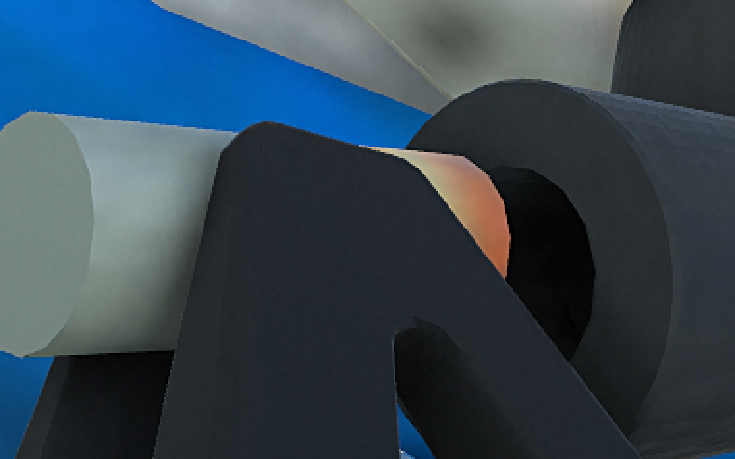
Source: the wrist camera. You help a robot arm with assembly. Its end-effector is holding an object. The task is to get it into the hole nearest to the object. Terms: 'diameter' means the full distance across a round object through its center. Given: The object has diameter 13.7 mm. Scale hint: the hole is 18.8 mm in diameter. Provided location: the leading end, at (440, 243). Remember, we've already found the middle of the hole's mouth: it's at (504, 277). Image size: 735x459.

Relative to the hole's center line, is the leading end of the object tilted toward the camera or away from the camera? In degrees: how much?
0°
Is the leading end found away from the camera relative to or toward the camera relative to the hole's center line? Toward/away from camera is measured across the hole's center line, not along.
Toward
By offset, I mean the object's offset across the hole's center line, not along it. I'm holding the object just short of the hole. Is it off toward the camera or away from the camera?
It's off toward the camera.
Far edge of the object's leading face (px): (376, 242)
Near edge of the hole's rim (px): (596, 280)
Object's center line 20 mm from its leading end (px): (236, 237)
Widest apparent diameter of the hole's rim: 224 px
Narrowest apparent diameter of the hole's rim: 170 px
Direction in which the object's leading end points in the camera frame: [0.67, 0.14, 0.73]
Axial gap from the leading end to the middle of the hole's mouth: 12.1 mm
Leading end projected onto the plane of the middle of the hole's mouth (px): (537, 247)
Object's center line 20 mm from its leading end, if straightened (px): (236, 235)
